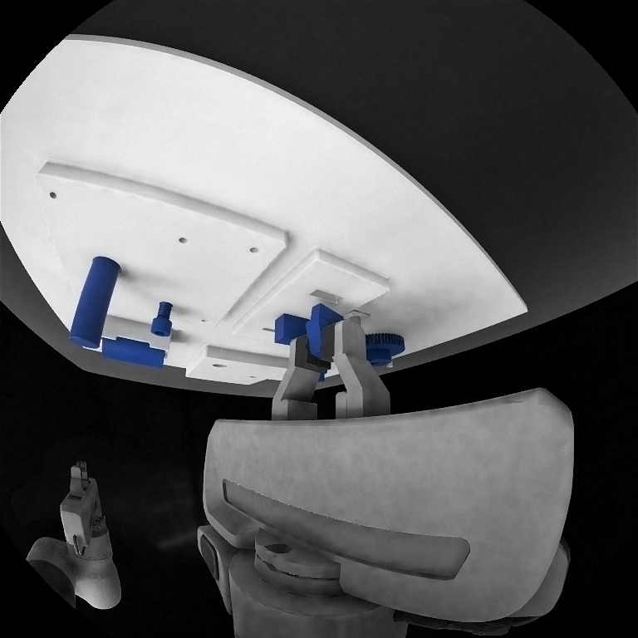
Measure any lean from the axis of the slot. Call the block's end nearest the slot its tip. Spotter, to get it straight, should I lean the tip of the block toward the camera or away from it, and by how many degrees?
Toward the camera, 8°
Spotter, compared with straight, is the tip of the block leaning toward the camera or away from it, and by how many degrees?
Away from the camera, 8°
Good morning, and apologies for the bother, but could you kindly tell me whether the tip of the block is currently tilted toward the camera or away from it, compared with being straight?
Away
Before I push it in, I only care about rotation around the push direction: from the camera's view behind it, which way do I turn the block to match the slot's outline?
Counterclockwise
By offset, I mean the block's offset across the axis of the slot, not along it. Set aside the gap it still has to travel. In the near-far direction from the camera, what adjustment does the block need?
Move it nearer the camera.
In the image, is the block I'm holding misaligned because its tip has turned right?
Yes
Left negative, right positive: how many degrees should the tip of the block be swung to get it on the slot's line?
-7°
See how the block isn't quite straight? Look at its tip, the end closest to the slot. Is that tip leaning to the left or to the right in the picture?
Right
